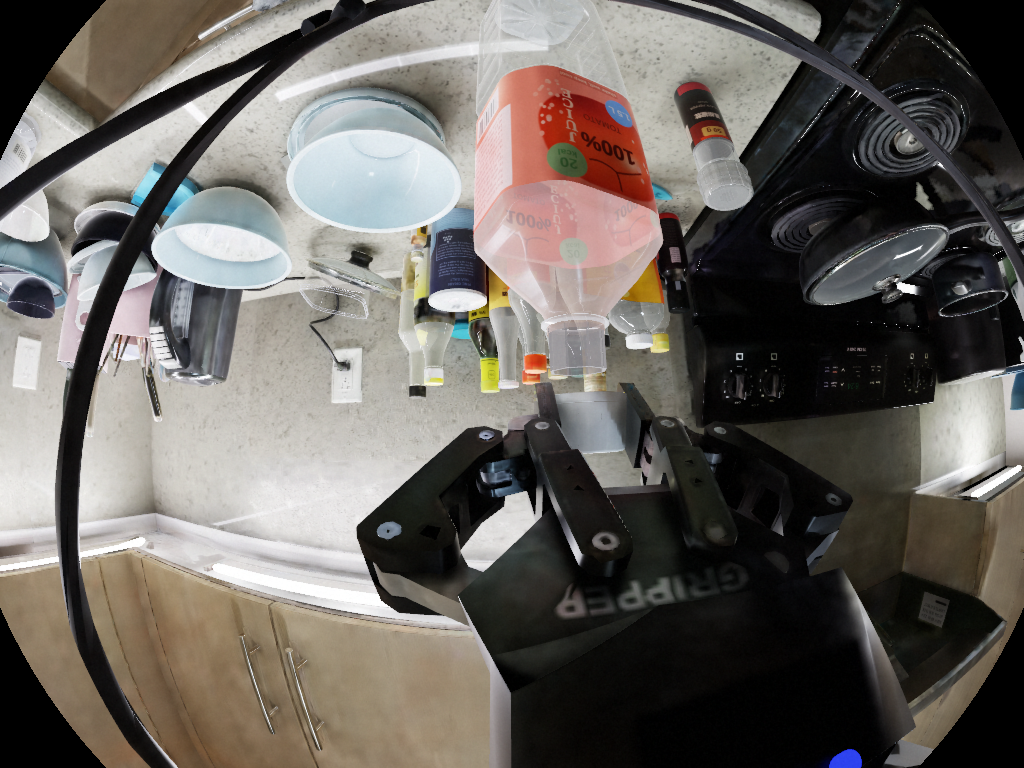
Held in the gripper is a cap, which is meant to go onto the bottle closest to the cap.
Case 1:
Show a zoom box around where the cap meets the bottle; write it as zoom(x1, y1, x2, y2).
zoom(530, 330, 680, 480)
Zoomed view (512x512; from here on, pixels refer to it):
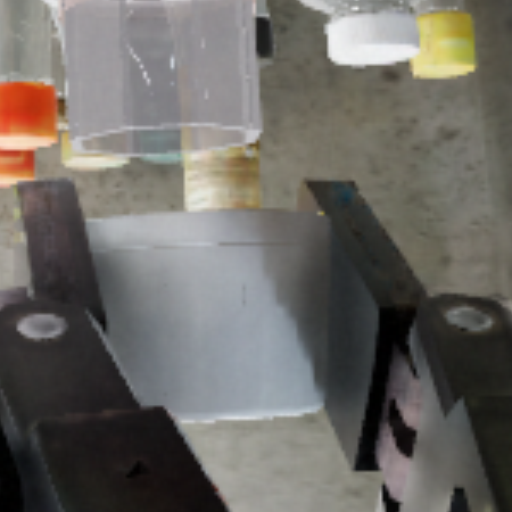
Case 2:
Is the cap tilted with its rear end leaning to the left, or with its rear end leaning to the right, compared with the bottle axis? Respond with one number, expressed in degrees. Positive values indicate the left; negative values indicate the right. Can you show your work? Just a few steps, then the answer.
Leading end at (198, 223)
20 mm back along its center line: (204, 386)
If it were straight, that would be at (205, 386)
The difference has a component of 1.4 px to the left
At about 8.15 px/mm, that's 1.4 / 8.15 = 0.2 mm
Its rear end leans asin(0.2 / 20) = 1° that way, so its leading end points to the right
Answer: 1
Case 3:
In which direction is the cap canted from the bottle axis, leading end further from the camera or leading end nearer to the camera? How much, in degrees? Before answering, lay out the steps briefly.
If it were straight, the cap would be seen about 85° from end-on
It's seen about 84° from end-on
Its rear end leans 85 - 84 = 1° nearer to the camera, so its leading end points further from the camera
Answer: 1° further
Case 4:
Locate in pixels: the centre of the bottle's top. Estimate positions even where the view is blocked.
(164, 141)
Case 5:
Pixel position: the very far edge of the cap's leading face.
(197, 235)
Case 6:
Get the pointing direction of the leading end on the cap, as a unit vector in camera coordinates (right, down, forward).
[-0.02, -0.99, 0.13]
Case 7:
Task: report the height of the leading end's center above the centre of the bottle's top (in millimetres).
12.5
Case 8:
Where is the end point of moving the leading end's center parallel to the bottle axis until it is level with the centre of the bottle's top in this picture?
(193, 123)
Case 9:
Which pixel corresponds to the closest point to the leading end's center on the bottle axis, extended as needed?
(169, 233)
